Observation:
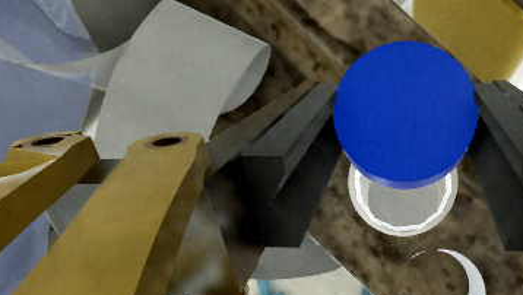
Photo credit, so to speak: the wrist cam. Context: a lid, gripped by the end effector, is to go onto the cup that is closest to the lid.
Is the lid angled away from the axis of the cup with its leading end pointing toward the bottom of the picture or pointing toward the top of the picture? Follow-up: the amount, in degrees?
4.4° down
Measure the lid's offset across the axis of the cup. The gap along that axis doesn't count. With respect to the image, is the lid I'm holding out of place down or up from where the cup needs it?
up
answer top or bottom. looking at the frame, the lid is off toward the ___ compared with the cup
top
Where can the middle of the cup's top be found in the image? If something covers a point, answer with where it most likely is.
(402, 182)
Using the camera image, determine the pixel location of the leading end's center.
(405, 123)
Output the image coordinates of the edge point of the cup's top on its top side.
(402, 133)
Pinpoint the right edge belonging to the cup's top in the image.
(452, 181)
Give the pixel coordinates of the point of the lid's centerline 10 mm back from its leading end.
(405, 110)
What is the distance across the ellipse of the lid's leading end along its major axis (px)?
135
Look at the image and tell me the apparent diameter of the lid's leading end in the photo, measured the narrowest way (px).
130
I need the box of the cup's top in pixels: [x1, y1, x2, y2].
[355, 134, 451, 230]
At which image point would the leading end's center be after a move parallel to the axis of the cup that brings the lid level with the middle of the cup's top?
(404, 141)
